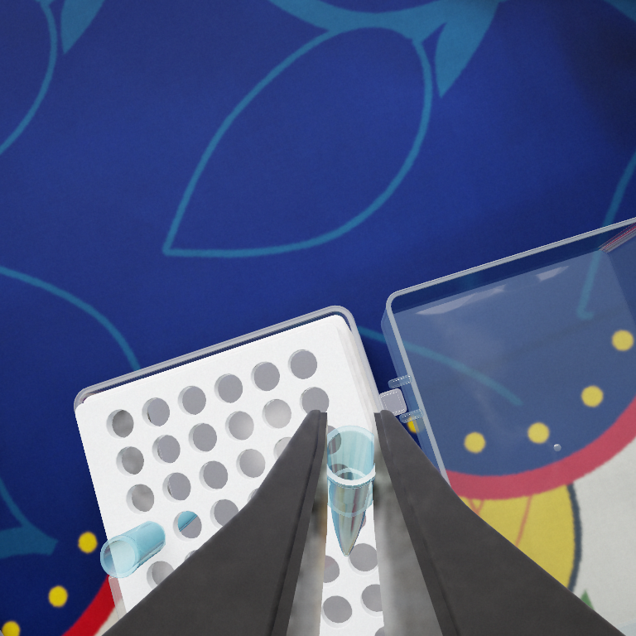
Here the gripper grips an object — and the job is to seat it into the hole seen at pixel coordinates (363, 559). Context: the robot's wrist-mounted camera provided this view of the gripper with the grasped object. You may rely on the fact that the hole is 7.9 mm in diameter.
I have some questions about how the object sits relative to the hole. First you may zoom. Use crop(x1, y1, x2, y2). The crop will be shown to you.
crop(260, 456, 440, 636)
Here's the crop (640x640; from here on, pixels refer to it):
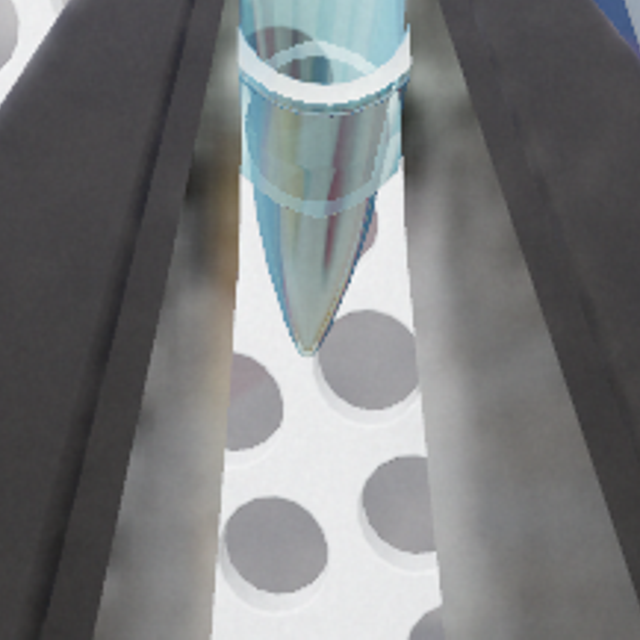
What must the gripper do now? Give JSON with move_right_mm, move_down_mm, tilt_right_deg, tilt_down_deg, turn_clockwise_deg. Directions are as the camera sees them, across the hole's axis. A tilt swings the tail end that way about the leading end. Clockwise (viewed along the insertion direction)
{"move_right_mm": 3.9, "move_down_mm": 3.1, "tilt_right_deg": -5, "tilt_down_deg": 25, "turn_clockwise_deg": 0}
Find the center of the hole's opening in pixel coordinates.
(368, 368)
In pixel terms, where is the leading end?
(307, 346)
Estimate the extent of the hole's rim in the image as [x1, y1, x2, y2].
[314, 312, 423, 424]
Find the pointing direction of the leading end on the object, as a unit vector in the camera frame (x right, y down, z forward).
[0.03, 0.52, 0.85]
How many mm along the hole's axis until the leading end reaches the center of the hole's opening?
Hard to tell from nearly end-on: about 0 to 9 mm. A side view would settle it.
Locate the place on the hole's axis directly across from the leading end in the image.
(363, 394)
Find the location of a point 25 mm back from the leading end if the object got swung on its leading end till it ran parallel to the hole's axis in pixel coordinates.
(272, 455)
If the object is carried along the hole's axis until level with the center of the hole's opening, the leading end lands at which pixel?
(314, 322)
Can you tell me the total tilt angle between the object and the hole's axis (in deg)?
26
